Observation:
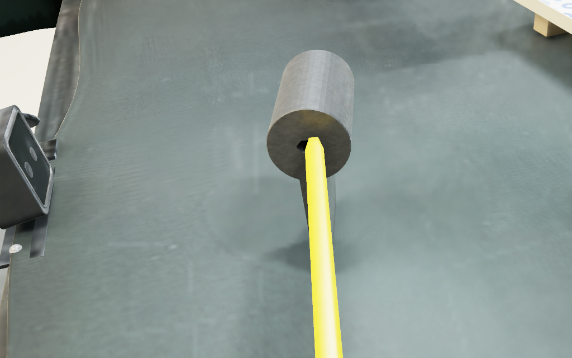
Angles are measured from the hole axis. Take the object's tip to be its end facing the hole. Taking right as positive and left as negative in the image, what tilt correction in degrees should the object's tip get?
6°
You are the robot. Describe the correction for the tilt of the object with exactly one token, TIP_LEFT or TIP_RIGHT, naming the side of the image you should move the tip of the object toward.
TIP_RIGHT
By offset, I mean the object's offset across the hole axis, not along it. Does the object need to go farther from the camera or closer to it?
Farther from the camera, by 6.5 mm.
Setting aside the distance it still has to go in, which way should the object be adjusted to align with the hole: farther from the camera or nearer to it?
Farther
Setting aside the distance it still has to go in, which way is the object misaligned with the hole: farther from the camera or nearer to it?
Nearer
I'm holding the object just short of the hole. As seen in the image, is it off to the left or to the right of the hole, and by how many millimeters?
To the right, 1.4 mm
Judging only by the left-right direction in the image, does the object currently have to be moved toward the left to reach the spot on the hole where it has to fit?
Yes
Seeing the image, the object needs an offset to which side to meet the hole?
The left
